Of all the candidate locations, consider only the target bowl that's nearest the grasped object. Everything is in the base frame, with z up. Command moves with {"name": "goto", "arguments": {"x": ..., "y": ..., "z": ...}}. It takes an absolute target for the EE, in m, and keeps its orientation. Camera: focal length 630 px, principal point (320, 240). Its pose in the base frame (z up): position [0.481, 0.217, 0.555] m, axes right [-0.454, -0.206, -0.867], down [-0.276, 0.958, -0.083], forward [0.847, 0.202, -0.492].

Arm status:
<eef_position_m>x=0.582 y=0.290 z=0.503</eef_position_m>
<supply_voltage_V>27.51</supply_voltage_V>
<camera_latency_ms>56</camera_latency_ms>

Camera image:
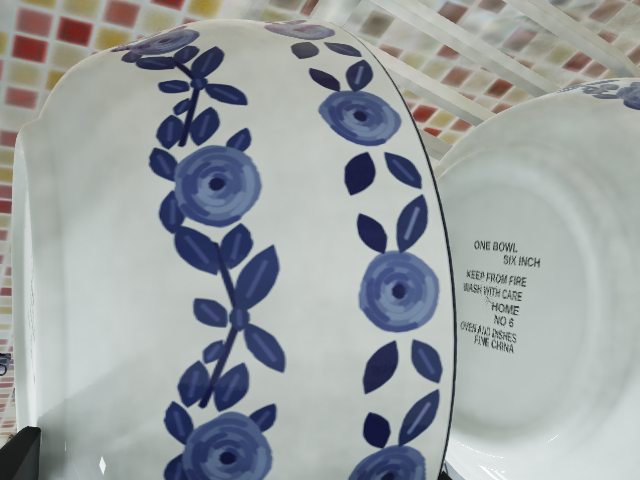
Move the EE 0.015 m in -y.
{"name": "goto", "arguments": {"x": 0.582, "y": 0.275, "z": 0.503}}
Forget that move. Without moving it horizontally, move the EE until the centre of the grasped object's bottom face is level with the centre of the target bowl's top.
{"name": "goto", "arguments": {"x": 0.582, "y": 0.290, "z": 0.451}}
